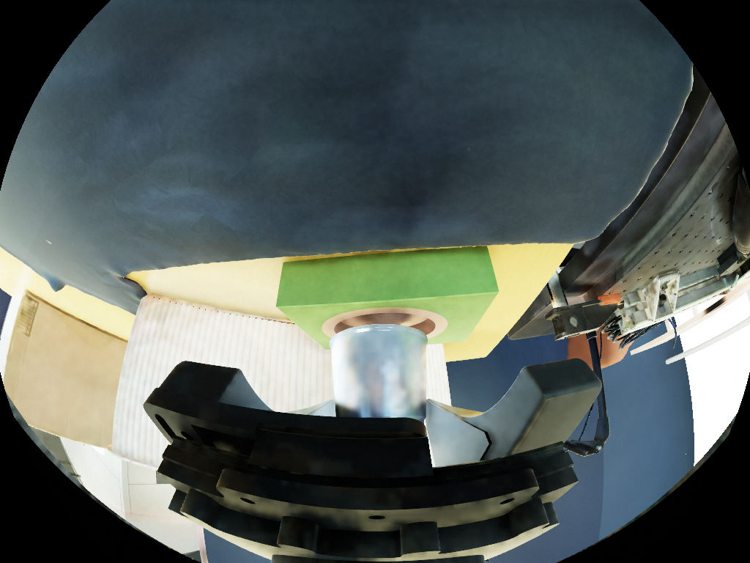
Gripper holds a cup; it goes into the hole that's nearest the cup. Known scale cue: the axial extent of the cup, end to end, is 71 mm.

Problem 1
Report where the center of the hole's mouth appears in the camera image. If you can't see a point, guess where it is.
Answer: (384, 330)
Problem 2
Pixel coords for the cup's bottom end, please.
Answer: (378, 343)
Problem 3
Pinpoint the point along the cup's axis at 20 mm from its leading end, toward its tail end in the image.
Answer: (379, 371)
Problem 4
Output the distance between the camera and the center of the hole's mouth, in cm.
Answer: 18.9 cm
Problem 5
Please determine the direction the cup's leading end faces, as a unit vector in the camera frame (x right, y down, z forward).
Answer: [-0.03, -0.82, 0.57]
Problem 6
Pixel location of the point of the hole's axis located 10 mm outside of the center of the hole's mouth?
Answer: (385, 344)
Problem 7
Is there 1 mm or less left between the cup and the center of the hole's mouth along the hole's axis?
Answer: no
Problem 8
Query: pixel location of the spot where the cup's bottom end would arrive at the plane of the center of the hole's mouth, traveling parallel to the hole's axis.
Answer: (378, 329)
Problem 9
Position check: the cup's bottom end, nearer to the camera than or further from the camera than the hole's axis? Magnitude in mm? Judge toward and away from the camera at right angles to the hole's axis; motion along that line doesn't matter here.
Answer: Unclear from this view: somewhere between 11.0 mm nearer and 1.0 mm nearer. A closer look or another angle would help.
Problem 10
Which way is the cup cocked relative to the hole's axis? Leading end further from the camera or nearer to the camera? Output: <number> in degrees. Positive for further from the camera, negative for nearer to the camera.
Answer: 6
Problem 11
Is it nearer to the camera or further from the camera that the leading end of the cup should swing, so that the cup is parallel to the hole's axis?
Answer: nearer
